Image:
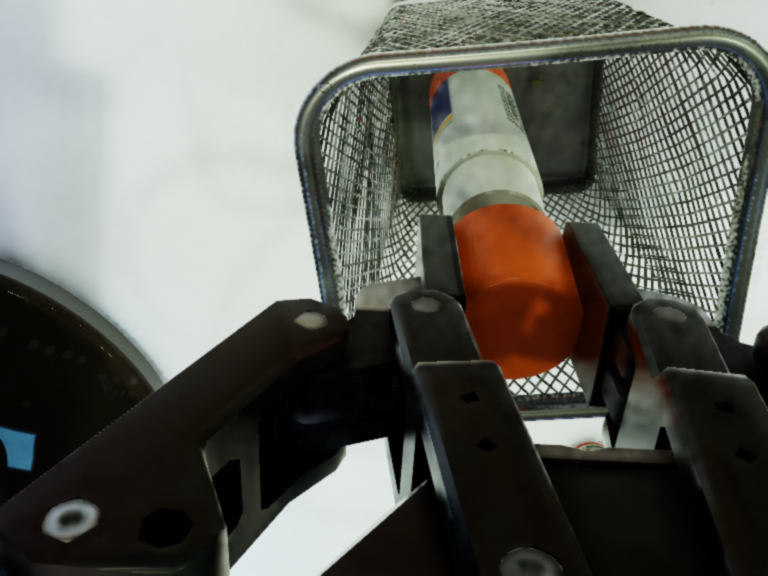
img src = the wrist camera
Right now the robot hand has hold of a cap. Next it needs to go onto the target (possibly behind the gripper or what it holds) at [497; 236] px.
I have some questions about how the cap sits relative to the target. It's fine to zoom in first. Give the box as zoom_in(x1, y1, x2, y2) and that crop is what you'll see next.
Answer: zoom_in(340, 100, 620, 380)
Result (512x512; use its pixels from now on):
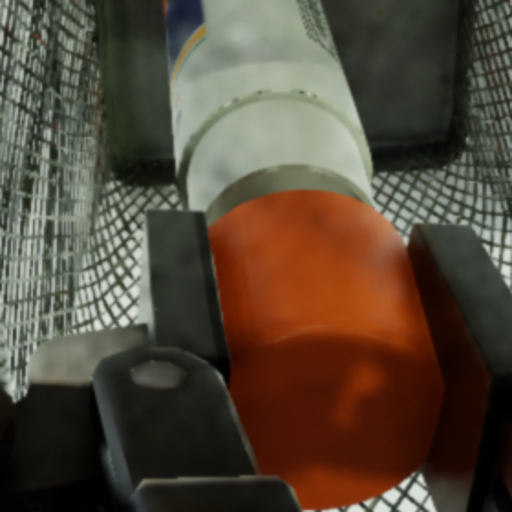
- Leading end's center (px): [295, 285]
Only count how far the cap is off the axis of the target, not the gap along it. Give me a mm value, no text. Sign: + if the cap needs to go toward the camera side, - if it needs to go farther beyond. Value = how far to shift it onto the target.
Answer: -1.7
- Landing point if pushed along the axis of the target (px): [285, 237]
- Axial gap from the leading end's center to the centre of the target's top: 1.18 cm
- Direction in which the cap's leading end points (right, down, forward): [0.01, -0.62, 0.78]
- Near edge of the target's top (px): [271, 165]
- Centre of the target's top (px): [287, 248]
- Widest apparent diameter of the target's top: 191 px
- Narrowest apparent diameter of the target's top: 159 px
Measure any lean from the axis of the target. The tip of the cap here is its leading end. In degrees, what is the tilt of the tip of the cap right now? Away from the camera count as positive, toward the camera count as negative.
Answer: -5°
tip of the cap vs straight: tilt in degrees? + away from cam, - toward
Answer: -5°
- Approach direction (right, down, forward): [0.02, -0.55, 0.83]
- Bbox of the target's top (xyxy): [194, 164, 380, 327]
